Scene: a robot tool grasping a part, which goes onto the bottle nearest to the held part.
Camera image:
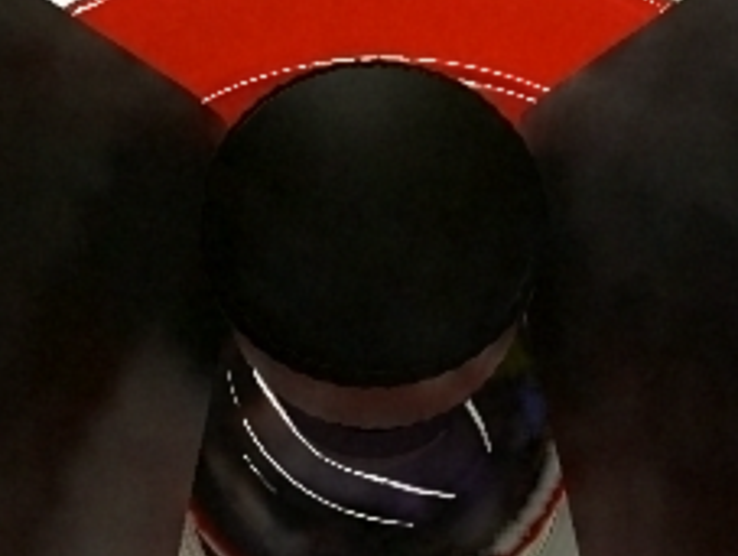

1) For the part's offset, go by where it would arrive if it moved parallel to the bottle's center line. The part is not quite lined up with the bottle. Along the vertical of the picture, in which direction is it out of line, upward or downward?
Upward
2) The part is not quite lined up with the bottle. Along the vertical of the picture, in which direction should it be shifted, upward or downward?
Downward
